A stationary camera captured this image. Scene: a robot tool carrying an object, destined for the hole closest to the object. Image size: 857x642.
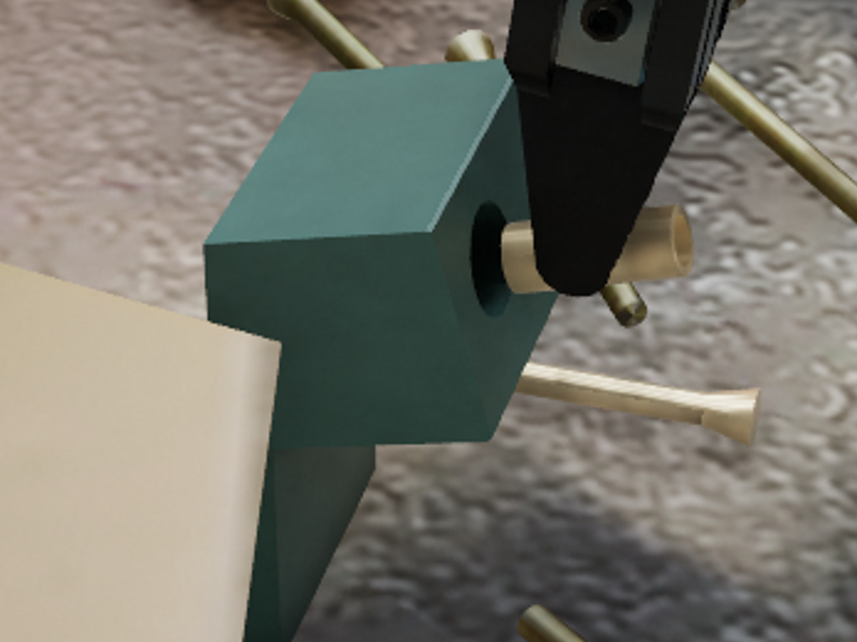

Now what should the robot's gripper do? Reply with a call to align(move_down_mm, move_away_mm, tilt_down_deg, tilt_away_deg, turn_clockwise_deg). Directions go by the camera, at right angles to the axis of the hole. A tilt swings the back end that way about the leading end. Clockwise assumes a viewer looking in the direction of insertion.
align(0.0, -0.2, 3, 0, 0)
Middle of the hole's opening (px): [492, 259]
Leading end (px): [514, 258]
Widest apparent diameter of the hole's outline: 117 px
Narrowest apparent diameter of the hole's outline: 42 px
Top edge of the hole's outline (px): [488, 199]
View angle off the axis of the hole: 69 deg
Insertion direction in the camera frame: [-0.95, 0.03, 0.32]
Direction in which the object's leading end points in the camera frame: [-0.94, 0.08, 0.33]
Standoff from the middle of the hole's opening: 2.7 mm
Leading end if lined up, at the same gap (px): [513, 258]
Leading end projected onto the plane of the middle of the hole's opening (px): [492, 259]
